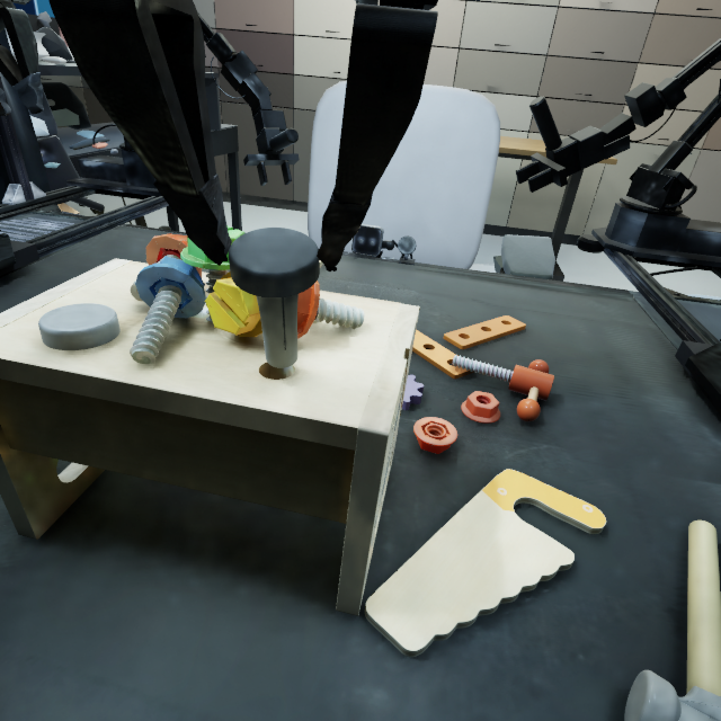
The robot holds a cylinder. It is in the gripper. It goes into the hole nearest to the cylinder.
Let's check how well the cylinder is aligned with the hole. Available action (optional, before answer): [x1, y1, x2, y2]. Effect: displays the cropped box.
[210, 220, 400, 410]
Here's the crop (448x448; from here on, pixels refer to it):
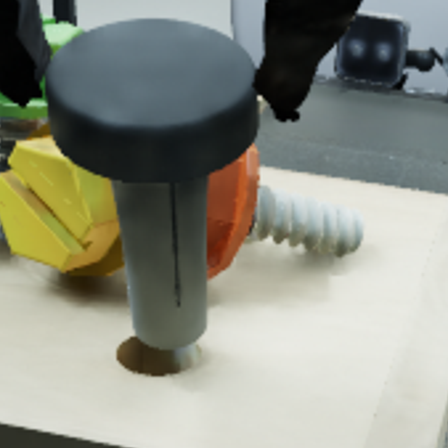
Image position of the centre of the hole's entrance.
x=158, y=352
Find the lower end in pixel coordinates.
x=170, y=323
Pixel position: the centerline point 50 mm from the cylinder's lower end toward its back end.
x=154, y=96
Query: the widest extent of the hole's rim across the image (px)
85 px
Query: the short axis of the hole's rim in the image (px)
45 px
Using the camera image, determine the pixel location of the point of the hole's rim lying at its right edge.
x=201, y=351
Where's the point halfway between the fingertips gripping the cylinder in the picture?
x=153, y=107
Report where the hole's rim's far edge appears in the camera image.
x=158, y=330
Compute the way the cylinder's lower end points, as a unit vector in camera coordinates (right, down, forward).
[-0.07, 0.71, 0.71]
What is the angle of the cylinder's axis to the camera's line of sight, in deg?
45 deg
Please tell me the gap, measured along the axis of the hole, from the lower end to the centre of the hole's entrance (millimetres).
8 mm
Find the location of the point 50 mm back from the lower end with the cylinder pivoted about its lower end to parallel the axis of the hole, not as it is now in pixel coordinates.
x=167, y=63
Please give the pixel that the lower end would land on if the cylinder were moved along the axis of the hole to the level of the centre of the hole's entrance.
x=170, y=357
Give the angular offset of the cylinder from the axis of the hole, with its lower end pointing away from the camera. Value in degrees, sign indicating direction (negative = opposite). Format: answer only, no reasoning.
14
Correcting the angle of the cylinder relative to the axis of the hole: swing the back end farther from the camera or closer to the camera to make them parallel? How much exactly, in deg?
farther, 14 deg
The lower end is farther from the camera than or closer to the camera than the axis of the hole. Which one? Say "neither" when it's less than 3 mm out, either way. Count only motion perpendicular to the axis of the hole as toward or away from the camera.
neither
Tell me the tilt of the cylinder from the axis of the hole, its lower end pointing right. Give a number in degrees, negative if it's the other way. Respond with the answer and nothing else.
3
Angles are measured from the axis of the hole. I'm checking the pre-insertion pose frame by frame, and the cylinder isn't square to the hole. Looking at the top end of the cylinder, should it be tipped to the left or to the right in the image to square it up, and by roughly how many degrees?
To the right, about 3°
